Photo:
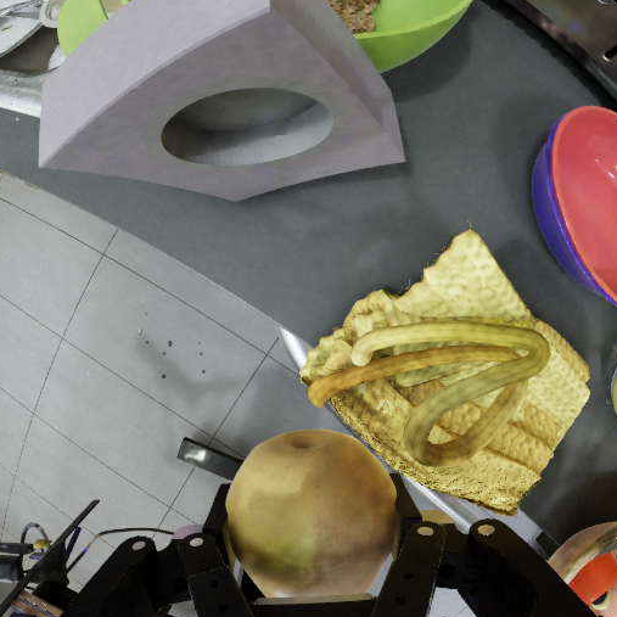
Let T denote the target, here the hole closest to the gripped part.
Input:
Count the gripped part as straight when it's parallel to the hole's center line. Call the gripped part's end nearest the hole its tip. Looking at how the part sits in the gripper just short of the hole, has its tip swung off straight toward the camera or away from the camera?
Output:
Its tip has swung 2° toward the camera.
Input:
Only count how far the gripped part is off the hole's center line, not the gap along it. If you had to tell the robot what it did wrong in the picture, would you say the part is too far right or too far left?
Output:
I'd say it's too far right.
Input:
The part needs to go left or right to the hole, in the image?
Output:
Left
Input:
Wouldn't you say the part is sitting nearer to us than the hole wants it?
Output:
Yes
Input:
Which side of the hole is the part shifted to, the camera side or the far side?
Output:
The camera side, 14 mm.
